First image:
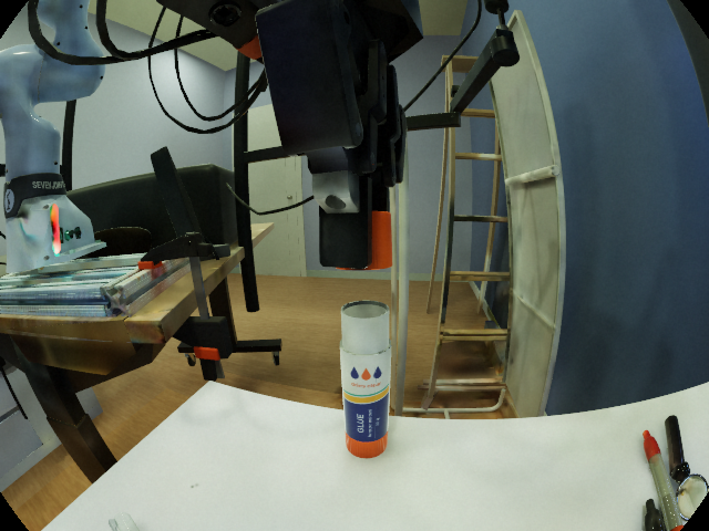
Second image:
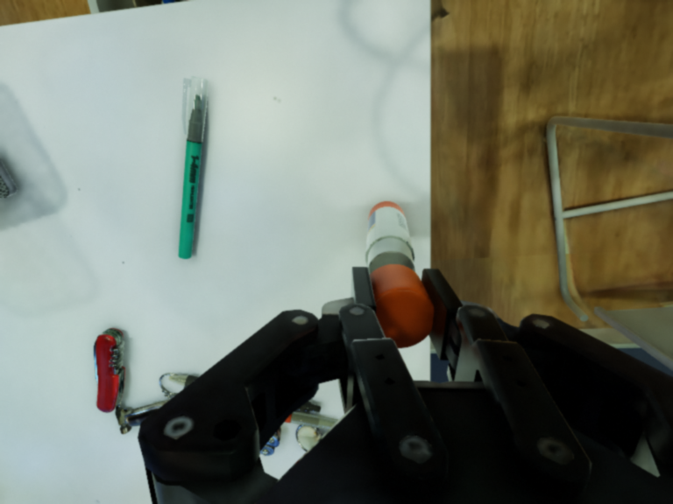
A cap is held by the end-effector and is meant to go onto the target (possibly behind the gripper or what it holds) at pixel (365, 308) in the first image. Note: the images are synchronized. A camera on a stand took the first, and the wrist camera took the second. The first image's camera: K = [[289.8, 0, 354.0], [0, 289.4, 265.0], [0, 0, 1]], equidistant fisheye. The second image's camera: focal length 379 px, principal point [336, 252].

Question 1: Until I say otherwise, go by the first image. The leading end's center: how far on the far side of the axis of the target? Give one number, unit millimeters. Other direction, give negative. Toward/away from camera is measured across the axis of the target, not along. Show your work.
The first image: leading end at [363, 266], target at [365, 308]
The second image: leading end at [392, 292], target at [391, 272]
Let g be the gap along the axis, d the offset away from the first image's camera, and s the offset to the right in the first image
s ≈ -0.3 mm
In the first image it looks 19.9 mm out along the axis: 0.93 g + 0.37 d = 19.9
In the second image it looks -0.2 mm across the axis (right is positive): 0.99 d + 0.16 s = -0.2
Solving: g = 21.5 mm, d = -0.2 mm
Answer: -0.2
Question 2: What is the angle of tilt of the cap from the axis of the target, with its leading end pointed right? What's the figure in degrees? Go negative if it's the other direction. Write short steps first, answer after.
Leading end at [363, 266]
10 mm back along its center line: [362, 245]
If it were straight, that would be at [363, 245]
The difference has a component of 0.1 px left
At about 2.14 px/mm, that's 0.1 / 2.14 = 0.0 mm
Its tail end leans asin(0.0 / 10) = 0° that way
Answer: 0
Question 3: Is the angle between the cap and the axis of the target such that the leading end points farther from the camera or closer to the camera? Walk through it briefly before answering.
If it were straight, the cap would be seen about 77° from end-on
It's seen about 83° from end-on
Its tail end leans 83 - 77 = 6° farther from the camera, so its leading end points closer to the camera
Answer: closer
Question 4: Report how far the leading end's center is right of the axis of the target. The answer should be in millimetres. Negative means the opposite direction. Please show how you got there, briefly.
Leading end at [363, 266], target at [365, 308]
Gap along the axis ≈ 21.5 mm
Pushed straight on, it lands at [364, 308]
Its miss has a component of 0.7 px left
Scale that way ≈ 2.03 px/mm
Offset = 0.7 / 2.03 = 0.3 mm
Answer: -0.3
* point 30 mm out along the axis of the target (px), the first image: [363, 248]
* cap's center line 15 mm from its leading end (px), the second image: [397, 307]
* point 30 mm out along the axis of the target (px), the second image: [393, 301]
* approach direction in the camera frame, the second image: [0.10, -0.36, 0.93]
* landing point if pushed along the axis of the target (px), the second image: [390, 272]
